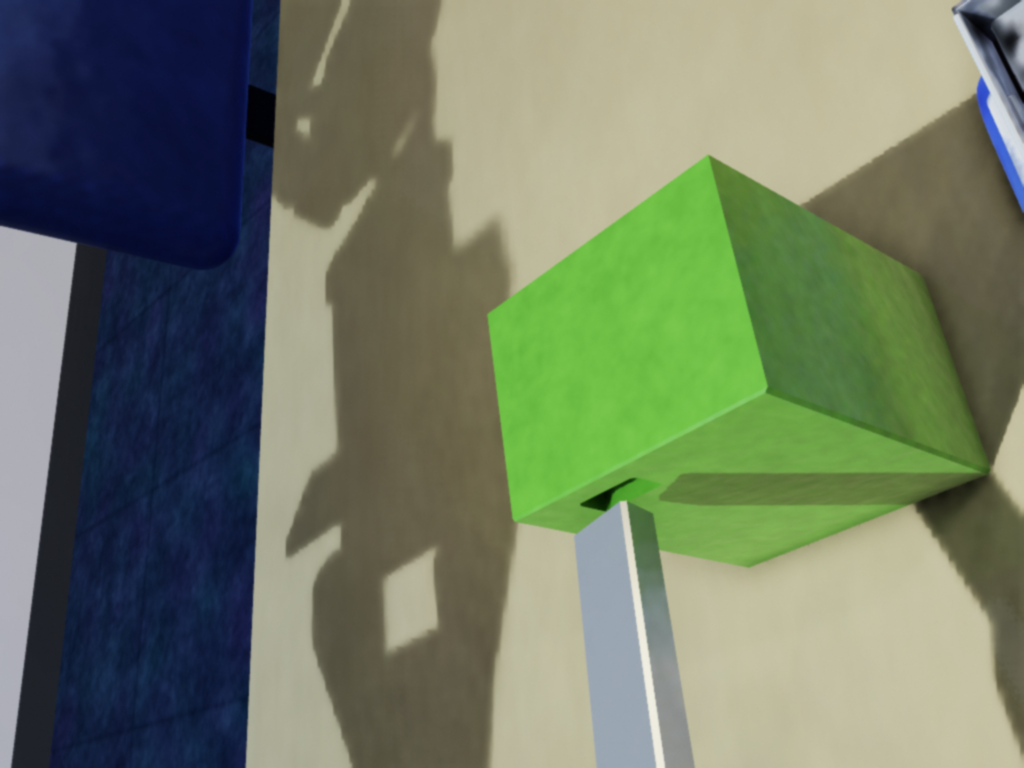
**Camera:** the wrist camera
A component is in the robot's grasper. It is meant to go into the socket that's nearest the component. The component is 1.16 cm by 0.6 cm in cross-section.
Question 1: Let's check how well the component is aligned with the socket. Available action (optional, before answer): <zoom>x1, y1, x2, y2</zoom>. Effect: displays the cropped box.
<zoom>330, 268, 830, 768</zoom>
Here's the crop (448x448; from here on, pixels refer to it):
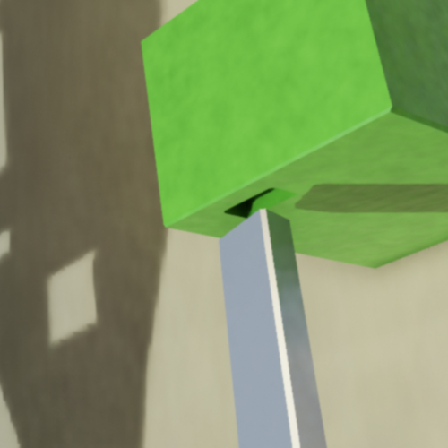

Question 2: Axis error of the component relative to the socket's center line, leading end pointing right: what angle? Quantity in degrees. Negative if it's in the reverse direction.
1.7

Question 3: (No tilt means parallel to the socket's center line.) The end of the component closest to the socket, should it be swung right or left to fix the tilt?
It should be swung left.

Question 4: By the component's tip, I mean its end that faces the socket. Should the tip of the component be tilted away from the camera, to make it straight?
No

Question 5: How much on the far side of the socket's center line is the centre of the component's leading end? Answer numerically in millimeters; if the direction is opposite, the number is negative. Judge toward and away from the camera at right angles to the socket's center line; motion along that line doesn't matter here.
-5.1

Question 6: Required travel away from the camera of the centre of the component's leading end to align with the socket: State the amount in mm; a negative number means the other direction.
5.1

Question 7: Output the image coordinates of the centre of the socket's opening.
x=259, y=203

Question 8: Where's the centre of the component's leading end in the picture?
x=252, y=231

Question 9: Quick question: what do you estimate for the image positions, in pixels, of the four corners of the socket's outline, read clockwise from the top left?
x=221, y=212, x=272, y=186, x=298, y=193, x=248, y=218

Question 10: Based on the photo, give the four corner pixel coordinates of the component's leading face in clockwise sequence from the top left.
x=215, y=242, x=262, y=206, x=289, y=220, x=242, y=254

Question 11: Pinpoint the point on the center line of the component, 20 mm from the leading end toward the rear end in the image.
x=266, y=337

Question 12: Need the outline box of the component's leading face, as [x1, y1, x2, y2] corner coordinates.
[215, 206, 289, 254]

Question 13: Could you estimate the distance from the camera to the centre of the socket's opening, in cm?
16.8 cm

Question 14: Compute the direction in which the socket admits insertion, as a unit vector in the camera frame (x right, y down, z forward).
[-0.12, -0.88, 0.46]

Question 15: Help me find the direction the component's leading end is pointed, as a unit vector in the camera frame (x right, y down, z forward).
[-0.04, -0.71, 0.70]

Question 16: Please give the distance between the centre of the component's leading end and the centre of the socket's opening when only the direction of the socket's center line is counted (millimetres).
6.6 mm

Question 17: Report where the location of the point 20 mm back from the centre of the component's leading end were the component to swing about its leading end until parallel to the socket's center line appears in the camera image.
x=272, y=351
